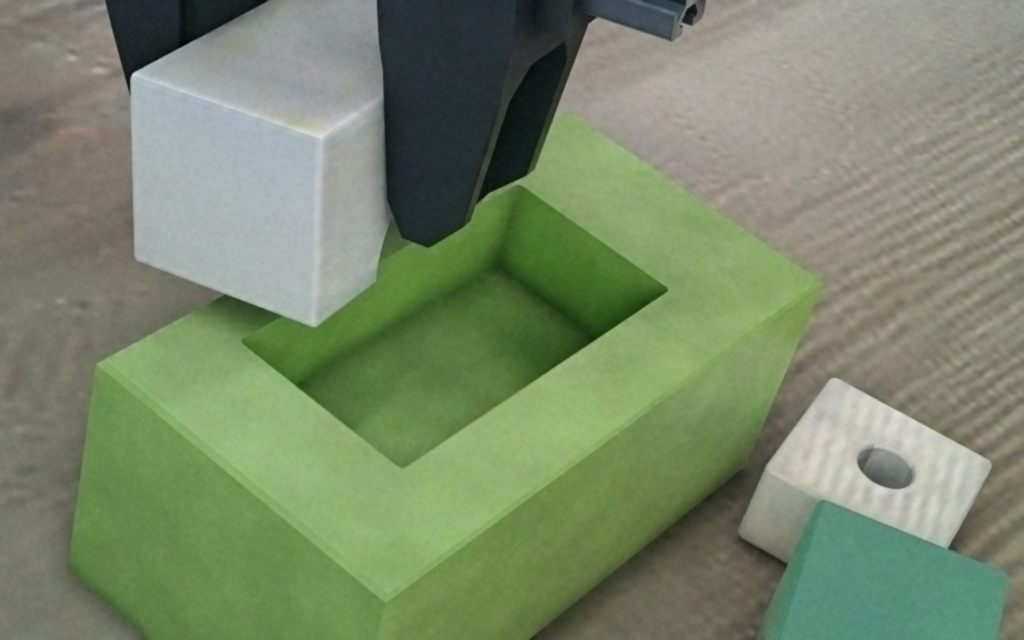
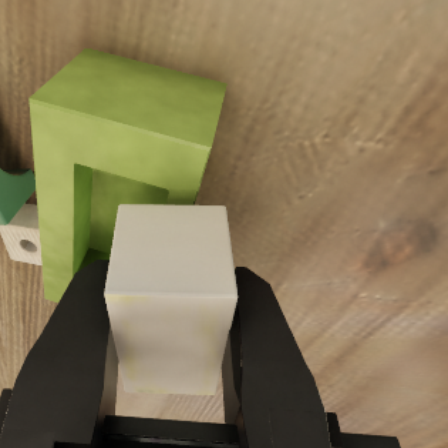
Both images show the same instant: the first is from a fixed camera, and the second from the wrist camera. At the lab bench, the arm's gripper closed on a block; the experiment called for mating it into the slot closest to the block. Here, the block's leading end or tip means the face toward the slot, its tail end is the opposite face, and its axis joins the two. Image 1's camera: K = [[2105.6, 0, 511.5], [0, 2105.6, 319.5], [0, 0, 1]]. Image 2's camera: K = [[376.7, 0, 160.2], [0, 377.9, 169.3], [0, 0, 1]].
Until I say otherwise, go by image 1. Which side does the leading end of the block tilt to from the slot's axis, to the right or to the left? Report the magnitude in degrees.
right, 9°

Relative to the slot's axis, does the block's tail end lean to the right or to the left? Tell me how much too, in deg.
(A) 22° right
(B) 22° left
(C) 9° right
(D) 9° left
D

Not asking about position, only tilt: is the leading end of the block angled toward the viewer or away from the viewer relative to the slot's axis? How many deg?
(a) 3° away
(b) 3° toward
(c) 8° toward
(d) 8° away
c

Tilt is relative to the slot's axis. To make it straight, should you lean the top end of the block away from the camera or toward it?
toward

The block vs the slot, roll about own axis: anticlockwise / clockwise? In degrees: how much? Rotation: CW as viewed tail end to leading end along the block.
anticlockwise, 9°

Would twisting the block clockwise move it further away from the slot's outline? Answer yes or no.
No

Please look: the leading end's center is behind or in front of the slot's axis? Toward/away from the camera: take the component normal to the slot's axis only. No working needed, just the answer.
behind

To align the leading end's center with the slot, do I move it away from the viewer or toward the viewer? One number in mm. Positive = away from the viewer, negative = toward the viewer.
-9

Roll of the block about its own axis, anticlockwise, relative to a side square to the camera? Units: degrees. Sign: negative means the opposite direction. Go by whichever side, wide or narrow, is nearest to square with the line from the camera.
-32
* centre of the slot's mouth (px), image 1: (465, 314)
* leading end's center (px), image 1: (345, 209)
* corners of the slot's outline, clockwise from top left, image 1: (238, 340), (518, 183), (670, 289), (401, 469)
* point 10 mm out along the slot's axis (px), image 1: (480, 262)
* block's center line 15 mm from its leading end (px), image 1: (349, 117)
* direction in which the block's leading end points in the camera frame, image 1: [-0.08, 0.85, 0.52]
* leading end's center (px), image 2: (171, 266)
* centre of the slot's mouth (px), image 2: (113, 241)
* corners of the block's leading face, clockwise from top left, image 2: (118, 202), (226, 204), (210, 313), (132, 311)
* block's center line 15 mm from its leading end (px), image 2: (170, 308)
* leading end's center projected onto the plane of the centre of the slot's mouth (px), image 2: (175, 252)
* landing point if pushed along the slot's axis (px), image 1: (338, 241)

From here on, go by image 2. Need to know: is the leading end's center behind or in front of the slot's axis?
in front
